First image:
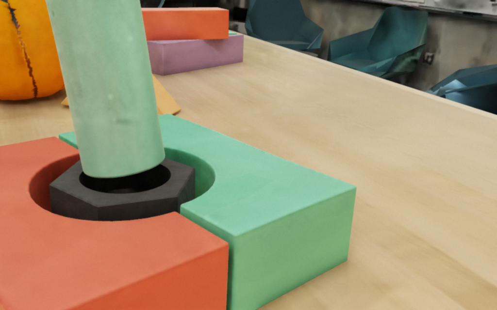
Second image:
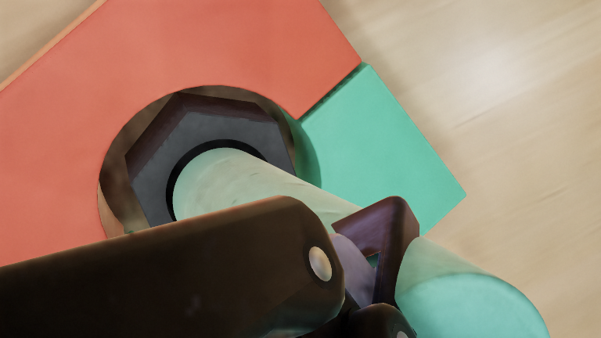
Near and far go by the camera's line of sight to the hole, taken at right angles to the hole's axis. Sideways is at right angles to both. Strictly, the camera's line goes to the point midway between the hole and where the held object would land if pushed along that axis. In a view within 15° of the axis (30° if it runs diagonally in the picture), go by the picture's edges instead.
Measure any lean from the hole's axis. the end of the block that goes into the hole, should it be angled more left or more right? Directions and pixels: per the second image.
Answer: right

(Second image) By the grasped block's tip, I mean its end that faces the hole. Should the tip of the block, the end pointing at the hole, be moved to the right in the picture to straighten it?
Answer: Yes

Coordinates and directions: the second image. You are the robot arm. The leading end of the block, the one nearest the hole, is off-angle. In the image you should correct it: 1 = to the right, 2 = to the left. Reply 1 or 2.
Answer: 1

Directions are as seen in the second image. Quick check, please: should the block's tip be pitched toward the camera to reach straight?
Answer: Yes

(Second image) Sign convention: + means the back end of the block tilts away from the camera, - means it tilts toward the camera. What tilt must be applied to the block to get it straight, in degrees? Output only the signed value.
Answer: +7

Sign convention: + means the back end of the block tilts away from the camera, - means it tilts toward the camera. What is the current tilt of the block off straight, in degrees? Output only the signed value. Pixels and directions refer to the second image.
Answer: -7
